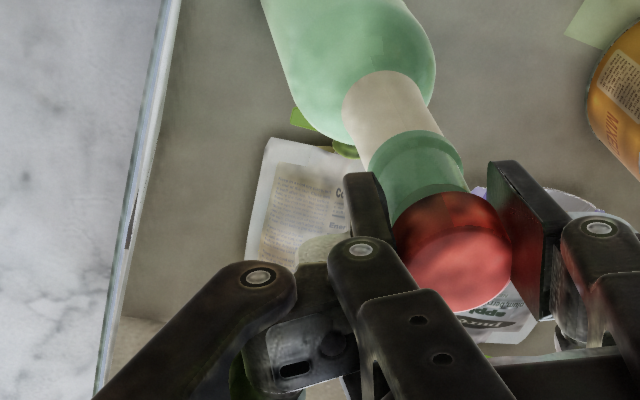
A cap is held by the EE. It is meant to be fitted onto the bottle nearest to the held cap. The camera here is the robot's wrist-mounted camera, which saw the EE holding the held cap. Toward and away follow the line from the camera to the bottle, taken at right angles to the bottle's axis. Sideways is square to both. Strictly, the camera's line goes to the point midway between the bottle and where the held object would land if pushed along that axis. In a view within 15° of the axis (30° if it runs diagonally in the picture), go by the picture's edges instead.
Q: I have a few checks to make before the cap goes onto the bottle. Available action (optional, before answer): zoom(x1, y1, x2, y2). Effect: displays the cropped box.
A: zoom(350, 140, 540, 330)
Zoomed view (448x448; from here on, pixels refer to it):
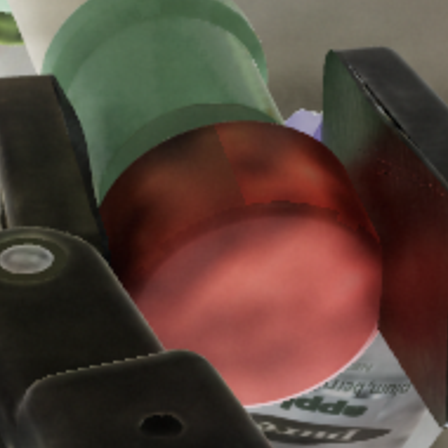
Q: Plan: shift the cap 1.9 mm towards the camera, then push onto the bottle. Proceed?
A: Yes. It's already straight, so go ahead.
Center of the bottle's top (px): [201, 191]
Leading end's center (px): [223, 226]
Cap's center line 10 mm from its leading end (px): [248, 291]
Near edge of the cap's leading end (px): [181, 129]
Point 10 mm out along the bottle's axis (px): [226, 250]
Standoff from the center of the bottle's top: 4.2 mm
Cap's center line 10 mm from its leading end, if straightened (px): [250, 288]
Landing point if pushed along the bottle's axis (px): [212, 202]
